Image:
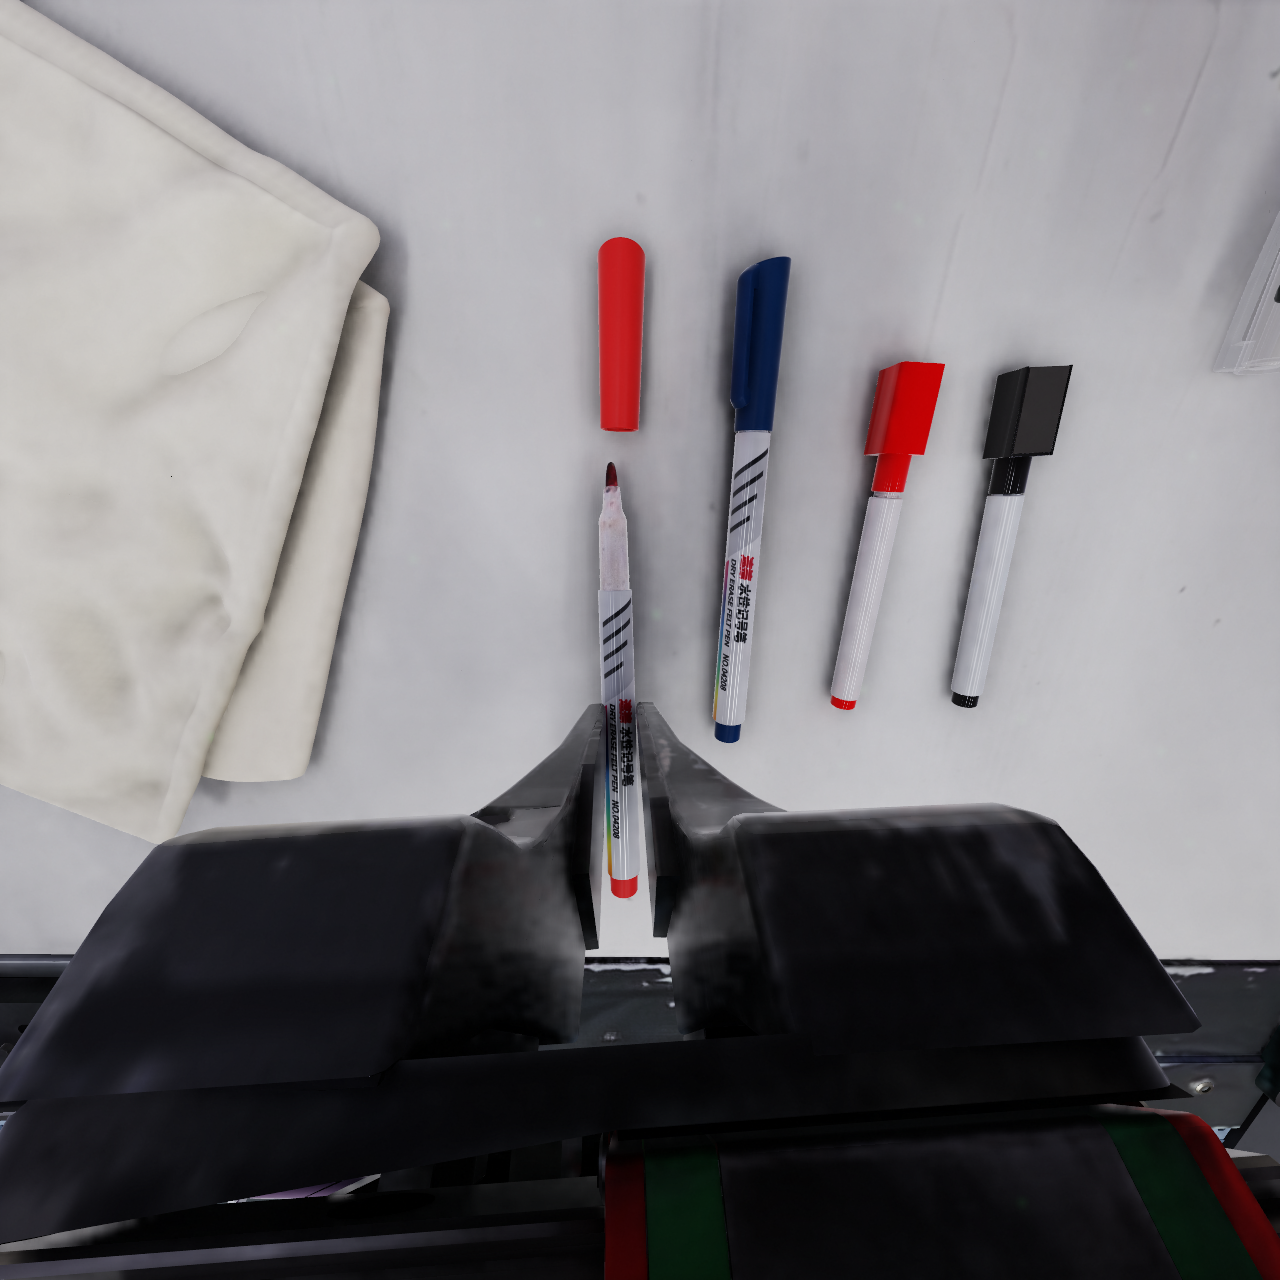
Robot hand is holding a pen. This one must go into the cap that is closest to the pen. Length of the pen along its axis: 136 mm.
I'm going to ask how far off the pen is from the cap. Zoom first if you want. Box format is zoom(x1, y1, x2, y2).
zoom(530, 400, 700, 570)
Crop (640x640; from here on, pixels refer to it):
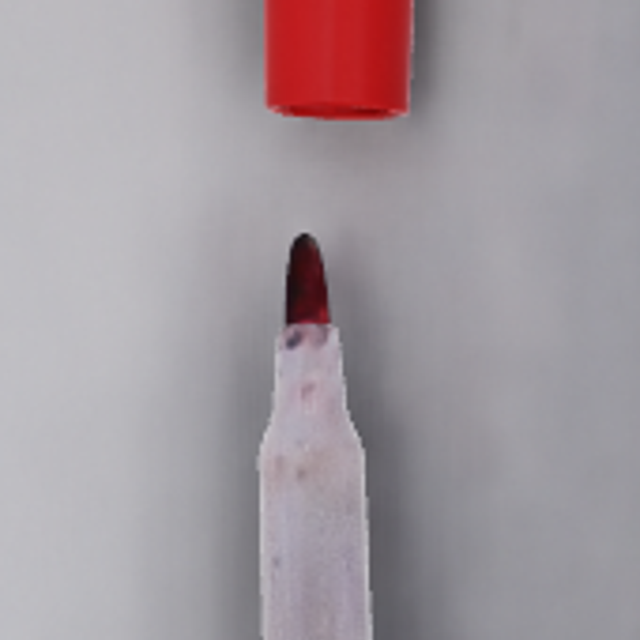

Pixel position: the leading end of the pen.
[304, 234]

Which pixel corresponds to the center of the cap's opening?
[336, 112]

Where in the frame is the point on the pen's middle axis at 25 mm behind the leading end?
[315, 569]

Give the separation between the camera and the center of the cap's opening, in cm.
14.4 cm

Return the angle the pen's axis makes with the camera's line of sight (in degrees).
78°

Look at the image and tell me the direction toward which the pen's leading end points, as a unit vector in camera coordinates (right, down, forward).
[-0.02, -0.99, -0.17]

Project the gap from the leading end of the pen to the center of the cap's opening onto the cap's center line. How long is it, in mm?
8.7 mm

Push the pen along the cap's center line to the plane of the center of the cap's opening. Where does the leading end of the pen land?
[305, 109]

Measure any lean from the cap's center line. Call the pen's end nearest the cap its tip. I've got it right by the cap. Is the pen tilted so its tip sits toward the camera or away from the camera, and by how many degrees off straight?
Tip away from the camera, 10°

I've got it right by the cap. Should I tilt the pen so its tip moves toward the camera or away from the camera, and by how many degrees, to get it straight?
Tip toward the camera, 10°

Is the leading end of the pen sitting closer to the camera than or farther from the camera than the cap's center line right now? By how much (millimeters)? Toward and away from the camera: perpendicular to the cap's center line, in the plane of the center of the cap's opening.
Unclear from this view: probably between 11.0 mm closer and 2.0 mm farther. A closer look or another angle would help.

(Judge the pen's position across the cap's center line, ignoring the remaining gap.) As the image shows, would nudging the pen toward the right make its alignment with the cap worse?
No

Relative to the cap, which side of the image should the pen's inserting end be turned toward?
Right

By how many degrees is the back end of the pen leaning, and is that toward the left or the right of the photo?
2°, toward the right.
